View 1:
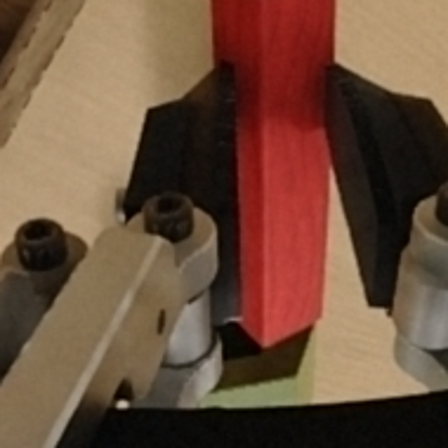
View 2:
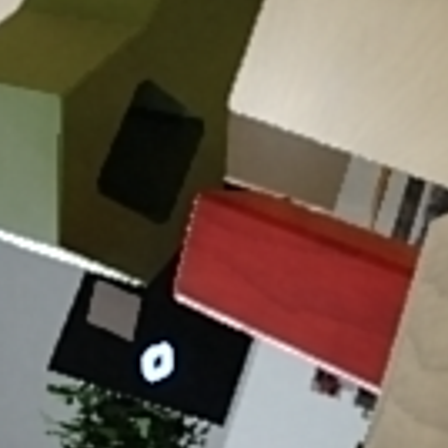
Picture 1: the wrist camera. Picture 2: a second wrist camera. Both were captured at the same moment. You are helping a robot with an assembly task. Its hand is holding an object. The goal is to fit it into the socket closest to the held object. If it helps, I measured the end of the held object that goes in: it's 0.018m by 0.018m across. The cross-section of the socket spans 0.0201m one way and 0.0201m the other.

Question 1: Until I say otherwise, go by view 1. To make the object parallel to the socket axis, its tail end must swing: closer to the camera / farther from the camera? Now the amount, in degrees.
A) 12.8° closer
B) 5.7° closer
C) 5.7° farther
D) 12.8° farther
C
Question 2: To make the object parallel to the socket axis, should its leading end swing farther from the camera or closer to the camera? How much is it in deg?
Closer, 5.7°
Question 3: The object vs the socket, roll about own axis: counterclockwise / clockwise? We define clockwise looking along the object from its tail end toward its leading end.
Counterclockwise
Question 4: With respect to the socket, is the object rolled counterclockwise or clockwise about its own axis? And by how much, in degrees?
Counterclockwise, 19.3°
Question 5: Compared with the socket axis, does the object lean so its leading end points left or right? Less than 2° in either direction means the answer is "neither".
neither
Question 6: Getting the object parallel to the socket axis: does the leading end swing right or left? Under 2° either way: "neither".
neither
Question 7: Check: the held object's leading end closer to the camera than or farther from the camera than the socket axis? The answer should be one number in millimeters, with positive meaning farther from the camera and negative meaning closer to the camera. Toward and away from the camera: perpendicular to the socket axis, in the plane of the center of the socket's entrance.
-8
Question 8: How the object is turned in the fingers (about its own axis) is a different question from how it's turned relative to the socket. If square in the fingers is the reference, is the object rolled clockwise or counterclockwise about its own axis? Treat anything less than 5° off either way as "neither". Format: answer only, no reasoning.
Counterclockwise
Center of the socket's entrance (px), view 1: [230, 334]
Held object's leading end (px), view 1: [273, 315]
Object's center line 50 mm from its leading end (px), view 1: [274, 131]
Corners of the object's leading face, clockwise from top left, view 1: [221, 308], [281, 281], [326, 320], [263, 352]
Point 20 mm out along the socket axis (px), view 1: [227, 271]
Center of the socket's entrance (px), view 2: [154, 154]
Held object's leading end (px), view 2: [215, 240]
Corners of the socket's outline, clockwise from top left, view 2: [142, 74], [207, 122], [165, 228], [92, 189]
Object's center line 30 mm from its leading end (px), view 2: [364, 301]
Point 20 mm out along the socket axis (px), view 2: [250, 175]
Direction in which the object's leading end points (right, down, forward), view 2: [-0.83, -0.23, 0.51]
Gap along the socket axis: 12 mm
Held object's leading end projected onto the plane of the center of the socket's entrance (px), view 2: [161, 225]
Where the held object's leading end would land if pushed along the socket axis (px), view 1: [273, 351]
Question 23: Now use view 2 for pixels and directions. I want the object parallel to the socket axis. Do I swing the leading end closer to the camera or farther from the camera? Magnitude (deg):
Closer, 1.8°
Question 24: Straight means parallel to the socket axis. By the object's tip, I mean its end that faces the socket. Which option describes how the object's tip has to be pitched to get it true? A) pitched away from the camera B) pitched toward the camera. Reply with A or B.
B
